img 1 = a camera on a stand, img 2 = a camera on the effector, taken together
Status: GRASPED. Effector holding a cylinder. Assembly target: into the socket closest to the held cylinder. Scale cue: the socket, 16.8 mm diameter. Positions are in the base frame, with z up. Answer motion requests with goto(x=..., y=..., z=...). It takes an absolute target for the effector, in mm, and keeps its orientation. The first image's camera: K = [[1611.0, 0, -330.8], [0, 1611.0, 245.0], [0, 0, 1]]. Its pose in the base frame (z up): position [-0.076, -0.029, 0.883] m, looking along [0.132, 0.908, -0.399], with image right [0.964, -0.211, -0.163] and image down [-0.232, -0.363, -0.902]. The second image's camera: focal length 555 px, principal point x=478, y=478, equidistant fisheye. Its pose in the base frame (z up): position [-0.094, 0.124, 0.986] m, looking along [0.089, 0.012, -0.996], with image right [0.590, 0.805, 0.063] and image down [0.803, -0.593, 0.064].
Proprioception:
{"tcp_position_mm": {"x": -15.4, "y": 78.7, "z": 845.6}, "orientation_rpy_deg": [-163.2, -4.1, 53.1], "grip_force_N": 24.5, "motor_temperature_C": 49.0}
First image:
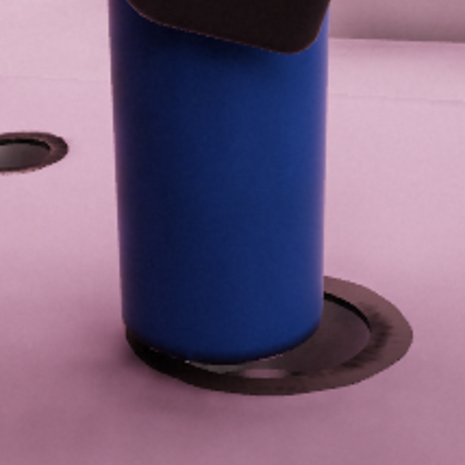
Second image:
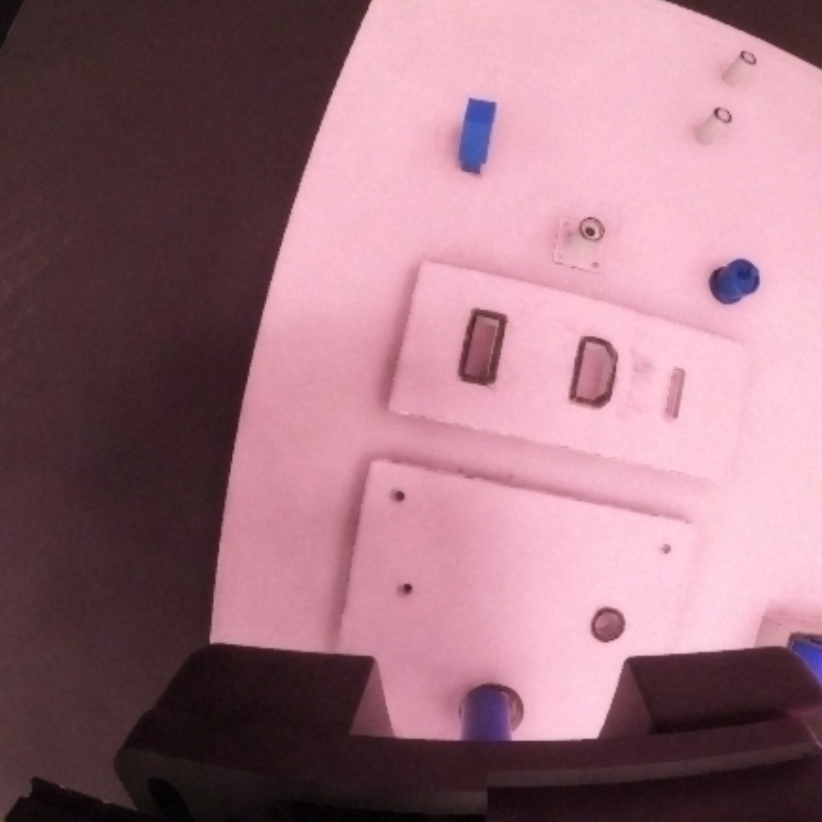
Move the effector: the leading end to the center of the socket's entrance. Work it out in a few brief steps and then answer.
Now at {"x": -15.4, "y": 78.7, "z": 845.6}
Move by {"x": 4.0, "y": 0.2, "z": -2.3}
x: -15.4 + 4.0 = -11.4
y: 78.7 + 0.2 = 78.9
z: 845.6 - 2.3 = 843.3
=> goto(x=-11.4, y=78.9, z=843.3)
